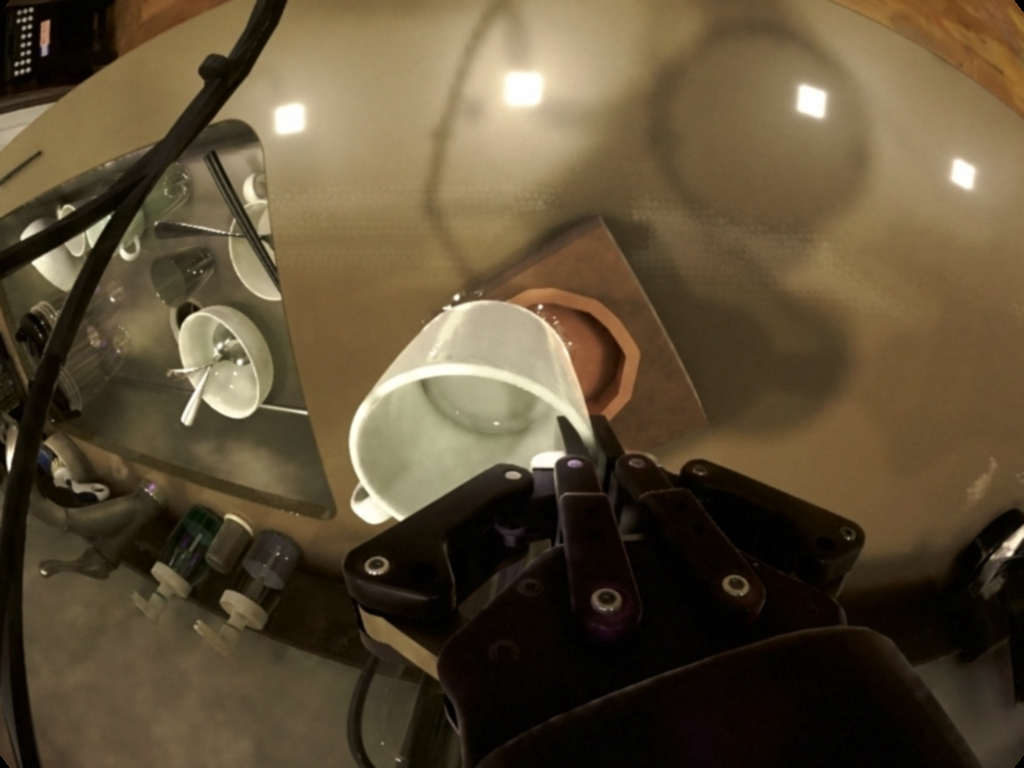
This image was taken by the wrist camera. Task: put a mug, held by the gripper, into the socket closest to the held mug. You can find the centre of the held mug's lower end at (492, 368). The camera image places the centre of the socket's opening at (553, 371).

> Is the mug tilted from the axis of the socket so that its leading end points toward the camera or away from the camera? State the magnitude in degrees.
toward, 2 degrees
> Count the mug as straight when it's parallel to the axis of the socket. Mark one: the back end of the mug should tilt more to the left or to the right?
left
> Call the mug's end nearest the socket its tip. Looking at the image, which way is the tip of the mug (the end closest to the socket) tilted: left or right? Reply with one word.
left
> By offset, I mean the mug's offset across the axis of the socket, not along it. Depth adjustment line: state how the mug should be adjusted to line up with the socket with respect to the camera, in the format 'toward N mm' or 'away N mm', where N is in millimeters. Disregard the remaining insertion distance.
away 15.2 mm
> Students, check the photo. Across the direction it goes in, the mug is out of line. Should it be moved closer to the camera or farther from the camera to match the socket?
Farther
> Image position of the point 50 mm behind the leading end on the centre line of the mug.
(479, 437)
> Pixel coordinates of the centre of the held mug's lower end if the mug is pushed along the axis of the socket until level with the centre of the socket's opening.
(504, 336)
